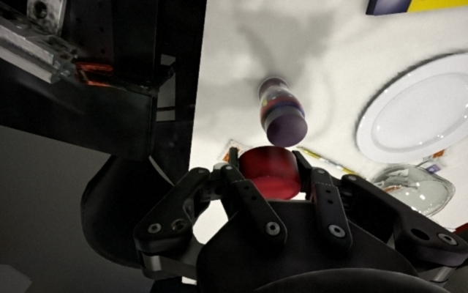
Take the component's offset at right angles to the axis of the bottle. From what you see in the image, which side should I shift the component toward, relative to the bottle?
The right

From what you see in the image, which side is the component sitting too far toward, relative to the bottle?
The left

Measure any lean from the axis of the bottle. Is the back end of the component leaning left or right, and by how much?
Left, 5°

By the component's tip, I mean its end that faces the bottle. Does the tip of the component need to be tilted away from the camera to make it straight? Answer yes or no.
yes

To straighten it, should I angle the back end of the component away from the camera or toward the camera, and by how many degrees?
Toward the camera, 11 degrees

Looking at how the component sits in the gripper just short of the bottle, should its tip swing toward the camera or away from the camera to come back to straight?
Its tip should swing 11° away from the camera.
